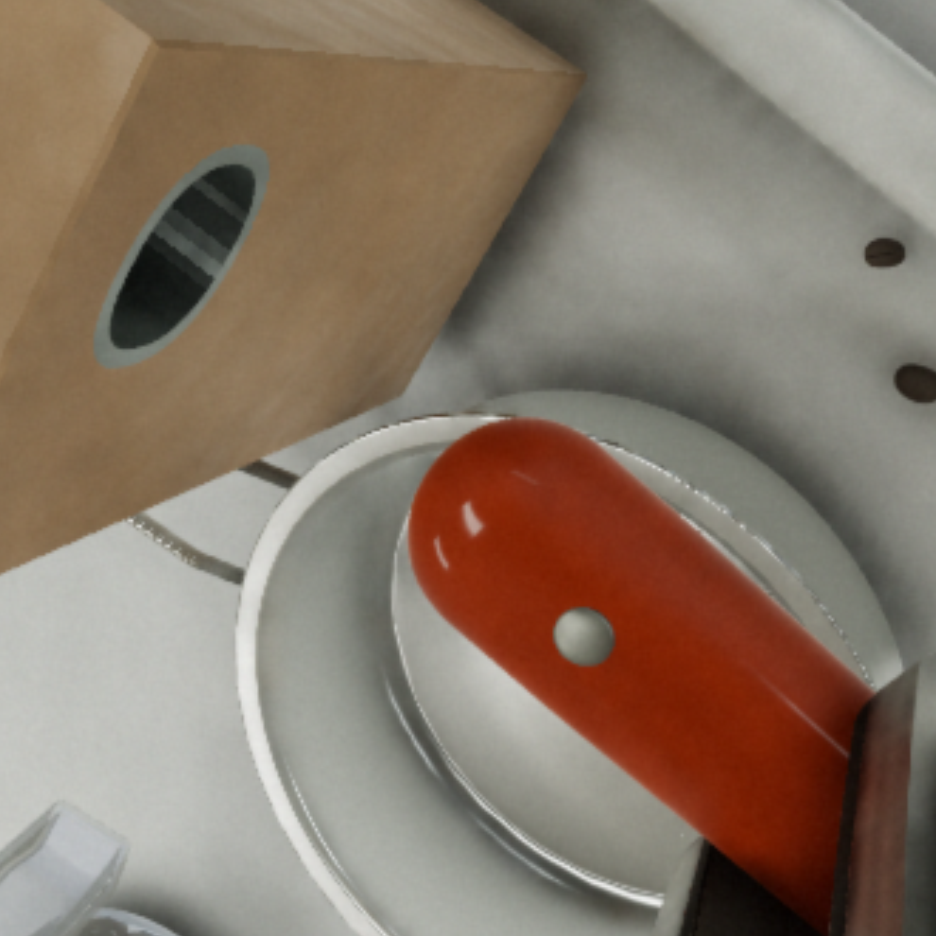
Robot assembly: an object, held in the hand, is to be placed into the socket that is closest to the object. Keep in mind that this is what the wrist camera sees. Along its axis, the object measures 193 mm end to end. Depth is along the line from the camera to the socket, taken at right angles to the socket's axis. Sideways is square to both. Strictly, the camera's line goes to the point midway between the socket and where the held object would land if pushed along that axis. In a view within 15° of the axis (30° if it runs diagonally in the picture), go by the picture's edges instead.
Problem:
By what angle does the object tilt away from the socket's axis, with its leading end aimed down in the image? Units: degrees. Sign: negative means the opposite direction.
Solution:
-3
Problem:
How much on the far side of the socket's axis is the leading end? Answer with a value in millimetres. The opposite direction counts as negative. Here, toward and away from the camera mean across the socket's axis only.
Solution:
-4.2
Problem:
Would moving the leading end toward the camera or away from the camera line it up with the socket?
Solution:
Away
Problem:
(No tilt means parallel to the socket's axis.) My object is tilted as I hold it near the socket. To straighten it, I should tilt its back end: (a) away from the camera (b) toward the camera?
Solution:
b
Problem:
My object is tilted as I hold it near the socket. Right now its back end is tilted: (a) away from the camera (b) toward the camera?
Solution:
a
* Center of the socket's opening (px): (184, 258)
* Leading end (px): (437, 458)
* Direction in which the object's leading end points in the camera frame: [-0.76, -0.65, 0.02]
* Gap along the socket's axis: 29.3 mm
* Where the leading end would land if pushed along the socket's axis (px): (162, 245)
